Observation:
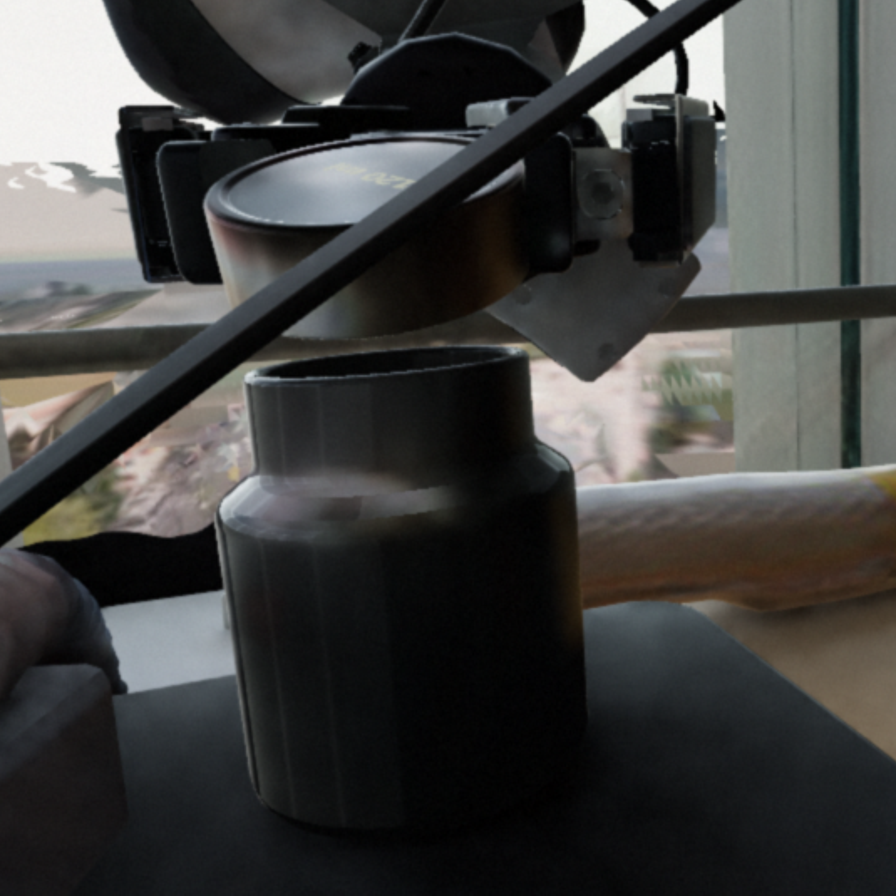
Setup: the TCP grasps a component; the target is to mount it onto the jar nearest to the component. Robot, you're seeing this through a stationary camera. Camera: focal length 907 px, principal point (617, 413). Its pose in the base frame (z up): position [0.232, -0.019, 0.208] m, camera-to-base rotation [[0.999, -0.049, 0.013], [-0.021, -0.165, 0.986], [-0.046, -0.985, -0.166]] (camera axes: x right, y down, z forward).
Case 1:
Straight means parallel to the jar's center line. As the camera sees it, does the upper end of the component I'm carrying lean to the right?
No

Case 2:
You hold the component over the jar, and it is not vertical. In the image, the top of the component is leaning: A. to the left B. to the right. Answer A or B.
A

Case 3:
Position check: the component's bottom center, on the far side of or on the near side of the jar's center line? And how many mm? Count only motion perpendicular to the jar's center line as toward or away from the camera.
Hard to tell from this view: probably between 6 mm to the near side and 7 mm to the far side. A closer look or another angle would help.

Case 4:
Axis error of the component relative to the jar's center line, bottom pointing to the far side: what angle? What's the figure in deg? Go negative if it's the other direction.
+21.4

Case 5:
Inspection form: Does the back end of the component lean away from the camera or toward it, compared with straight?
The back end leans 21.4° toward the camera.

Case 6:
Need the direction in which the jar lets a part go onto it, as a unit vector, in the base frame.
[0.00, 0.00, -1.00]

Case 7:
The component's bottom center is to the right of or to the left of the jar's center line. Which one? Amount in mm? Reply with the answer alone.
0 mm

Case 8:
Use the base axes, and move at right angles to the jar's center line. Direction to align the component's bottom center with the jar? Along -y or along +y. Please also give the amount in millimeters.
0 mm

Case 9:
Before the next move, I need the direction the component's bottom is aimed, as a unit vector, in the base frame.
[-0.01, 0.37, -0.93]

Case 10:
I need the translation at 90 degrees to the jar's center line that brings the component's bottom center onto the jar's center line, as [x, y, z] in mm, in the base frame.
[-0.3, -0.1, 0.0]

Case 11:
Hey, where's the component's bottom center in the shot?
(386, 274)

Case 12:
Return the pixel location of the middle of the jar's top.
(392, 358)

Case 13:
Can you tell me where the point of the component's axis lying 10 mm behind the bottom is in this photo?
(376, 215)

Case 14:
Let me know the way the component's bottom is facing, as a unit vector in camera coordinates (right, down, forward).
[0.02, 0.85, 0.52]

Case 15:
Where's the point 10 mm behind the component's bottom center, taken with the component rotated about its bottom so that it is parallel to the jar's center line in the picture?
(381, 212)

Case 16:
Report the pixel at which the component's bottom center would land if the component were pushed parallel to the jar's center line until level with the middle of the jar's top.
(393, 358)

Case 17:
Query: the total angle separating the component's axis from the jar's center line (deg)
21.7°
